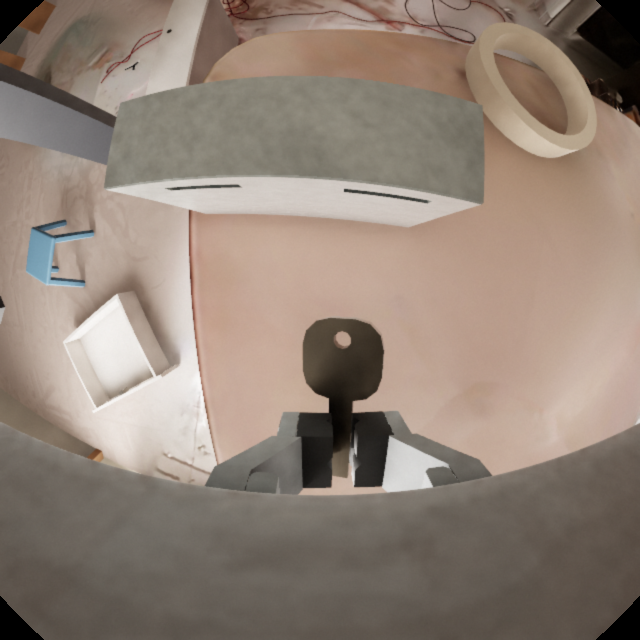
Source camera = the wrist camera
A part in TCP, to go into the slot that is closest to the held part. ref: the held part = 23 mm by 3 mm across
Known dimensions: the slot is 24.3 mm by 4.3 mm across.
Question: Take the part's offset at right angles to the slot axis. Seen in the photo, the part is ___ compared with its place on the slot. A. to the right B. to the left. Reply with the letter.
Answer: B
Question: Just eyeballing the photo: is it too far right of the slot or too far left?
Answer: It's too far left.
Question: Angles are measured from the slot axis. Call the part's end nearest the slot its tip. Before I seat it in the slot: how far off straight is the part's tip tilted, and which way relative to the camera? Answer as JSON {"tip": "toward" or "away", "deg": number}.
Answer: {"tip": "away", "deg": 2}
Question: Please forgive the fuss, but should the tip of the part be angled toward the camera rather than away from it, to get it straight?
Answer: Yes
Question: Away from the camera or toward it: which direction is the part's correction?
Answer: Away from the camera.
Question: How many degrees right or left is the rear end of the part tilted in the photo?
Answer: 5° right.
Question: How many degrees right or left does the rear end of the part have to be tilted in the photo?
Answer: 5° left.
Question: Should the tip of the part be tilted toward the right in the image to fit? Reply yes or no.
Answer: yes
